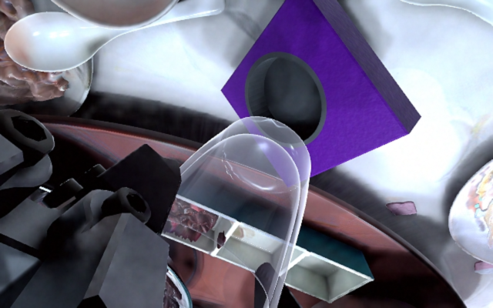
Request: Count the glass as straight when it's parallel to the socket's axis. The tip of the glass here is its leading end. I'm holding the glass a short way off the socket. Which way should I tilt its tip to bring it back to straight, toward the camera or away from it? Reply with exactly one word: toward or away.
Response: toward
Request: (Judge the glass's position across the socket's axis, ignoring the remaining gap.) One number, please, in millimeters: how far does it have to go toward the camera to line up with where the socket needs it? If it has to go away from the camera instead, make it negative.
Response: -3.3 mm
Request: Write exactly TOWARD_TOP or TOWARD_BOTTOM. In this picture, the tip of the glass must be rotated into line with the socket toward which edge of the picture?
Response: TOWARD_BOTTOM
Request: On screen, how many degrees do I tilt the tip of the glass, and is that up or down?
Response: 14°, down
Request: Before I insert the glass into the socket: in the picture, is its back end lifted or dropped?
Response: Dropped
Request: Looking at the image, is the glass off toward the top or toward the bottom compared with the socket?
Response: It's off toward the bottom of the image.
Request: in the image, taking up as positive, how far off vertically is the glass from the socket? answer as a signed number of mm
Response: -21.6 mm
